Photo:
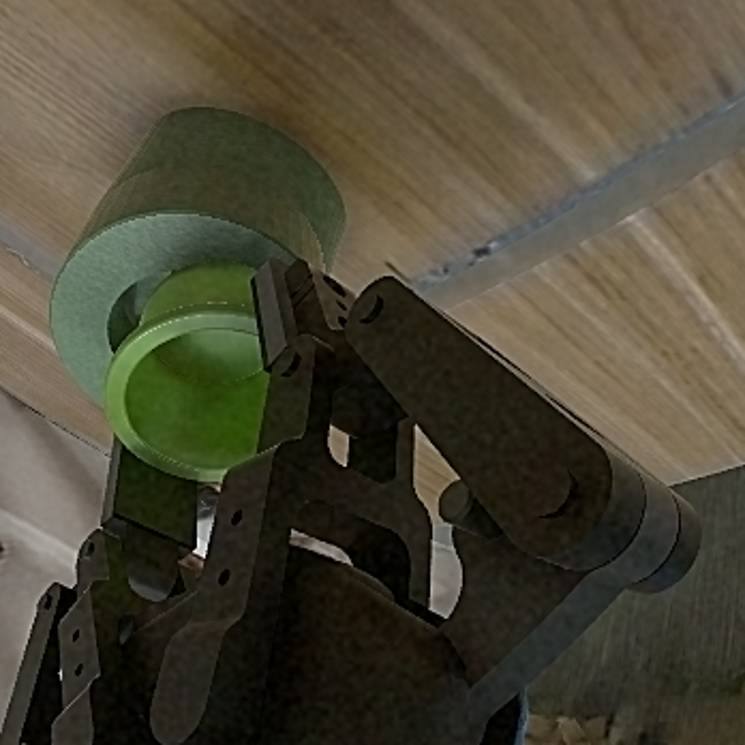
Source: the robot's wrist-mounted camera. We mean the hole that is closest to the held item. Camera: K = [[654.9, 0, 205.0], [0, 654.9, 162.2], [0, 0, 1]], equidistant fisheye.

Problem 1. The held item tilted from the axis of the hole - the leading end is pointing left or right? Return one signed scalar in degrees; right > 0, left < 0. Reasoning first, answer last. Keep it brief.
Leading end at (216, 324)
30 mm back along its center line: (216, 393)
If it were straight, that would be at (206, 398)
The difference has a component of 9.1 px right
At about 4.28 px/mm, that's 9.1 / 4.28 = 2.1 mm
Its back end leans asin(2.1 / 30) = 4° that way, so its leading end points left
=> -4
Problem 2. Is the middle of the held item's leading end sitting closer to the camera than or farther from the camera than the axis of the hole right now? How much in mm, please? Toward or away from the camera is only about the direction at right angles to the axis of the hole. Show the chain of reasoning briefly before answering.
Leading end at (216, 324), hole at (187, 339)
Gap along the axis ≈ 4.8 mm
Pushed straight in, it lands at (217, 314)
Its miss has a component of 29.8 px closer to the camera
Scale that way ≈ 2.8 px/mm
Offset = 29.8 / 2.8 = 10.6 mm
=> 10.6 mm closer
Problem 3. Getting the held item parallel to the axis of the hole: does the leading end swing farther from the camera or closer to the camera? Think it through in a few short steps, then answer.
If it were straight, the held item would be seen about 36° from end-on
It's seen about 33° from end-on
Its back end leans 36 - 33 = 3° closer to the camera, so its leading end points farther from the camera
=> Closer
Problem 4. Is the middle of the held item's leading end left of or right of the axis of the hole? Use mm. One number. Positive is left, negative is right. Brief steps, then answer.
Leading end at (216, 324), hole at (187, 339)
Gap along the axis ≈ 4.8 mm
Pushed straight in, it lands at (217, 314)
Its miss has a component of 25.9 px right
Scale that way ≈ 3.54 px/mm
Offset = 25.9 / 3.54 = 7.3 mm
=> -7.3
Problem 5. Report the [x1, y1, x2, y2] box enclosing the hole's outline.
[107, 270, 269, 399]
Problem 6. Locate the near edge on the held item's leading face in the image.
(227, 259)
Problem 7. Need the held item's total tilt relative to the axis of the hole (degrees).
6
